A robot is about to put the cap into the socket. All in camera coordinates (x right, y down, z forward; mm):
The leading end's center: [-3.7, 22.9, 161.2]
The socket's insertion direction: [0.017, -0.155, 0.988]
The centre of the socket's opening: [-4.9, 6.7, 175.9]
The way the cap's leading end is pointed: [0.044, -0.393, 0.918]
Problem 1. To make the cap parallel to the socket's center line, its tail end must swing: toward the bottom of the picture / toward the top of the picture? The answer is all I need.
Up
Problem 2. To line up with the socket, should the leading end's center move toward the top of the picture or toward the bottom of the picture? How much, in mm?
13.7 mm up
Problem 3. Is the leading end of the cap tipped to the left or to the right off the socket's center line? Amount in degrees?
2 deg right
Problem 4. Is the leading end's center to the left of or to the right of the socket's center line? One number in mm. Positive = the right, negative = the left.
1.5
